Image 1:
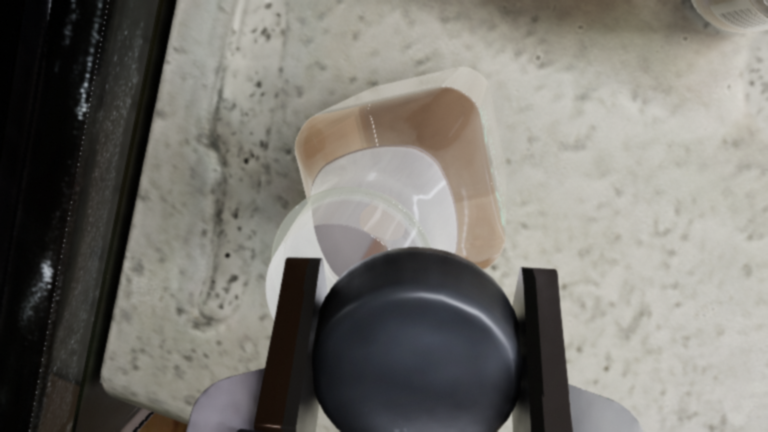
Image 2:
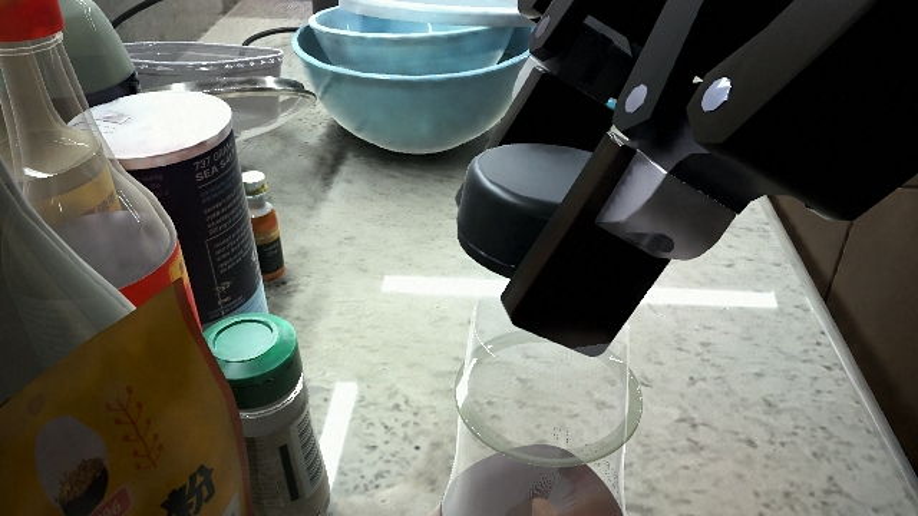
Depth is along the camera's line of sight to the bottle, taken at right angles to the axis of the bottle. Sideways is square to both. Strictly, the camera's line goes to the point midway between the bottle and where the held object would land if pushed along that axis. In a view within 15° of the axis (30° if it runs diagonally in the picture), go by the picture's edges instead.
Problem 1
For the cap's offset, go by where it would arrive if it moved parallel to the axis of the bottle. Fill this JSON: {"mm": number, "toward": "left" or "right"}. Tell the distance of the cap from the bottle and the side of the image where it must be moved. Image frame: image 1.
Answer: {"mm": 18.4, "toward": "left"}

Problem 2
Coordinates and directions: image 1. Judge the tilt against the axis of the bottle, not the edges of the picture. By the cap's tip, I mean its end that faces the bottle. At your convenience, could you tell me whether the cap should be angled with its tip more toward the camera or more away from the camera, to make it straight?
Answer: Away

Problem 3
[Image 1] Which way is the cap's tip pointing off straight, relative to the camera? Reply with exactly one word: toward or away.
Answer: toward

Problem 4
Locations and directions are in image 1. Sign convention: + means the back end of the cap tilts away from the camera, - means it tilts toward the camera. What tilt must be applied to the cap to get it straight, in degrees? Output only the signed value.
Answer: -6

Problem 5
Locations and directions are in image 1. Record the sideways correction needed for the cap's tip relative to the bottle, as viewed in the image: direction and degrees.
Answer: Right, 8°
